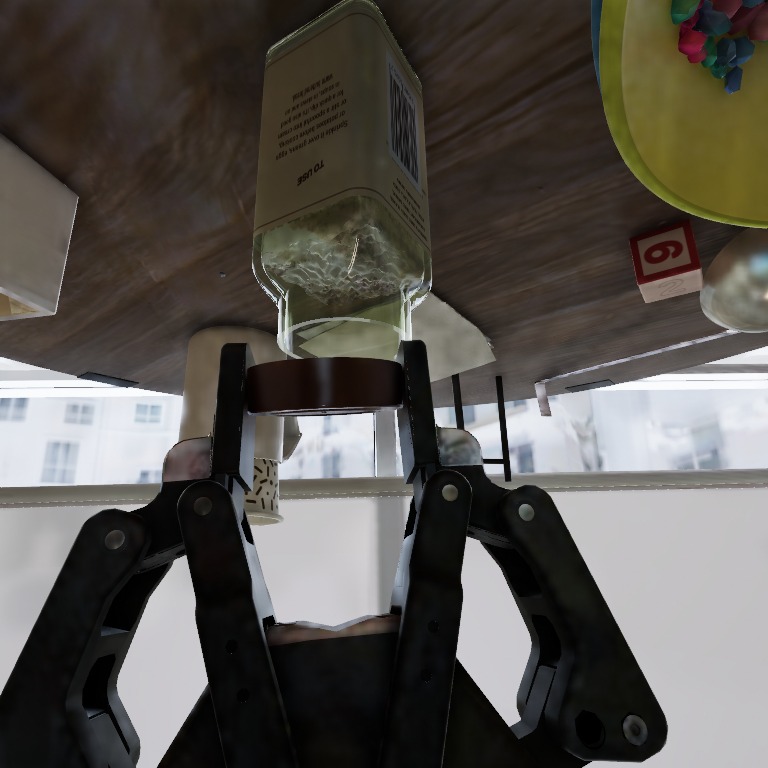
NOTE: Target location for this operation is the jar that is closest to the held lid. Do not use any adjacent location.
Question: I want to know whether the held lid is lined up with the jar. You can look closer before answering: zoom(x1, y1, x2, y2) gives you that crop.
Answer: zoom(210, 210, 500, 500)
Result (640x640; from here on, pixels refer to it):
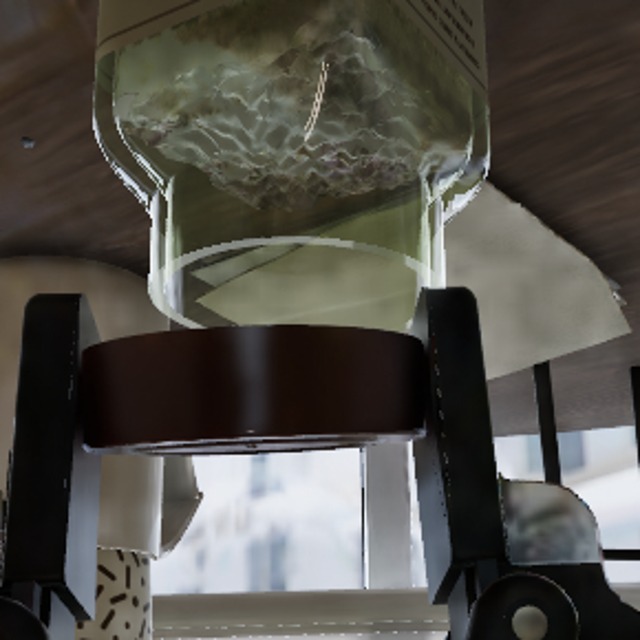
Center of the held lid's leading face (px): (254, 351)
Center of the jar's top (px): (299, 298)
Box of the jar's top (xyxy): [149, 236, 445, 346]
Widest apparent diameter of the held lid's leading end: 344 px
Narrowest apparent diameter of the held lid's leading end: 47 px
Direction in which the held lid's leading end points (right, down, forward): [-0.05, -0.99, 0.10]
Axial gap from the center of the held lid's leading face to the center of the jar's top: 6.3 mm
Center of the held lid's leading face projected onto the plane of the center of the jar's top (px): (255, 306)

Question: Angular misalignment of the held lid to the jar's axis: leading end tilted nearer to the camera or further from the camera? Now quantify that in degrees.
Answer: Nearer, 10.9°

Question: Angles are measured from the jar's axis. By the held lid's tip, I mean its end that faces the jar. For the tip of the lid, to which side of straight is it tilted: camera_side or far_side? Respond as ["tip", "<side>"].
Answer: ["tip", "camera_side"]

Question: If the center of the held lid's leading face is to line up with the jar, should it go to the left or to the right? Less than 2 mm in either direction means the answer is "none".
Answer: Right

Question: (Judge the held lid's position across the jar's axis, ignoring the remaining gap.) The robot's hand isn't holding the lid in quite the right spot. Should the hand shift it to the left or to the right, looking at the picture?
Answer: It should shift it to the right.

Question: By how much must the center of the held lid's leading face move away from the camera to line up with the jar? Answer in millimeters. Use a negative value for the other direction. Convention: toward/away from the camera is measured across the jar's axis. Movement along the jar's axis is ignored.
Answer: -3.2

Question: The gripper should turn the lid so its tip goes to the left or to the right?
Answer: So the tip goes to the right.

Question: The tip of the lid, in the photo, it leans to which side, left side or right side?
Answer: left
